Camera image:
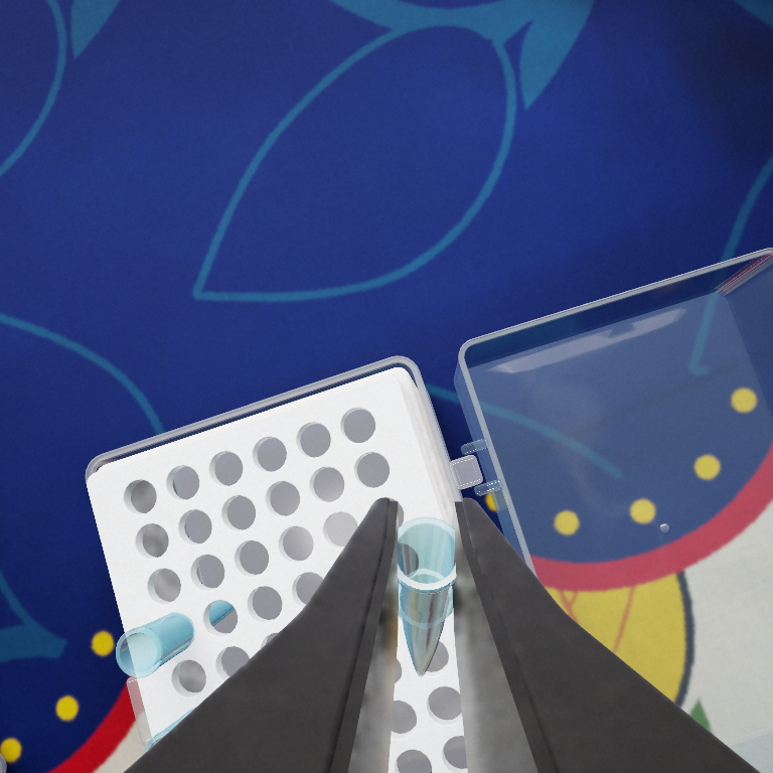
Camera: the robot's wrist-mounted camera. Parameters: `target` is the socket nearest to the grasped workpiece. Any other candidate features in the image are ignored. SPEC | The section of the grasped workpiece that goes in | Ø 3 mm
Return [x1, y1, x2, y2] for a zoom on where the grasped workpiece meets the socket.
[330, 593, 510, 773]
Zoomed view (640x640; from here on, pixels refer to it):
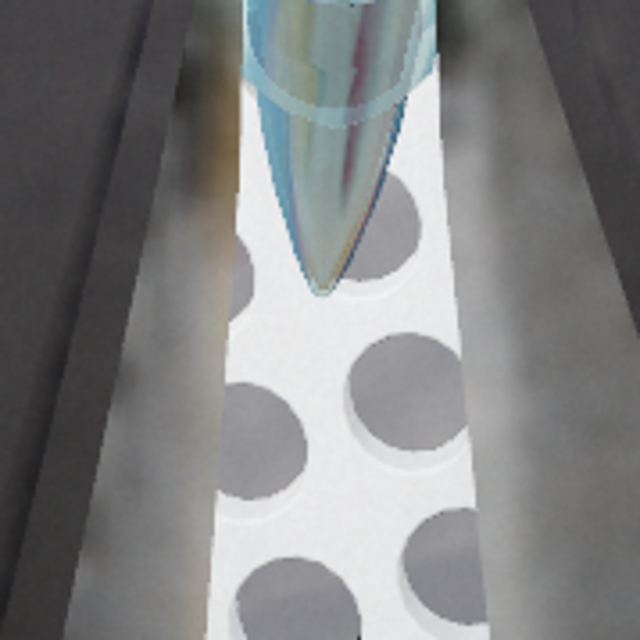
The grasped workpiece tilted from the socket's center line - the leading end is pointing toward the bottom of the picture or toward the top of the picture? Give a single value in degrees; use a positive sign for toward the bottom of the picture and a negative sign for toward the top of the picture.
25
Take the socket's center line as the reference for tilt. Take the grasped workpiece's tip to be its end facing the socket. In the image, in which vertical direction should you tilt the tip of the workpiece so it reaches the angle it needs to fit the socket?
Up
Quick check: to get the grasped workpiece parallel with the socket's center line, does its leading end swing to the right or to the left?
Right
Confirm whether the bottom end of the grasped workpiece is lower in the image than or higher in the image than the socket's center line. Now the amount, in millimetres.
Lower, 1 mm
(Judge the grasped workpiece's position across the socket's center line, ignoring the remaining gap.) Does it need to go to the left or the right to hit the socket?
right
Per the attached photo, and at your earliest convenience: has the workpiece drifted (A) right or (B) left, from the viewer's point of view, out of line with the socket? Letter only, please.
B
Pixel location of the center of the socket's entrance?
(356, 230)
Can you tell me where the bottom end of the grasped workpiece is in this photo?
(322, 284)
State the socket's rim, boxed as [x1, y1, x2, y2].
[291, 163, 421, 297]
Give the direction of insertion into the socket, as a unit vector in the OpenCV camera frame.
[0.12, 0.10, 0.99]
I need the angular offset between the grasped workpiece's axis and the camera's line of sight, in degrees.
11 degrees
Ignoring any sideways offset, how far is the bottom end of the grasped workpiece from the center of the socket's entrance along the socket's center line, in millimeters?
Hard to tell from nearly end-on: probably 0 to 18 mm. A side view would settle it.
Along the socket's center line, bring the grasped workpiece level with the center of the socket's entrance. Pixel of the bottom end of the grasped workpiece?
(334, 245)
